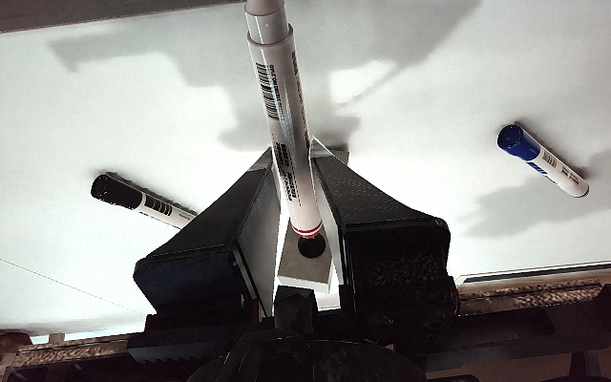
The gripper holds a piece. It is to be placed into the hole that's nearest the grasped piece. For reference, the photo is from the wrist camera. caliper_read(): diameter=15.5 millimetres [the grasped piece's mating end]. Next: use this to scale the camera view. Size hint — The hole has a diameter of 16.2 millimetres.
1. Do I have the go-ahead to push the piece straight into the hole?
No. Swing the piece's tail end 13° towards the camera, pivoting on its leading end. Shift the piece 3 mm away from the camera. Then push it straight in.
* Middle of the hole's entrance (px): (311, 244)
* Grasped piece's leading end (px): (308, 228)
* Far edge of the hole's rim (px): (308, 231)
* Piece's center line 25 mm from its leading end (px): (302, 199)
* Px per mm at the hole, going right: 1.7
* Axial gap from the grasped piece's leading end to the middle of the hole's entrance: 35 mm
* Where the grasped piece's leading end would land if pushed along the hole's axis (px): (312, 248)
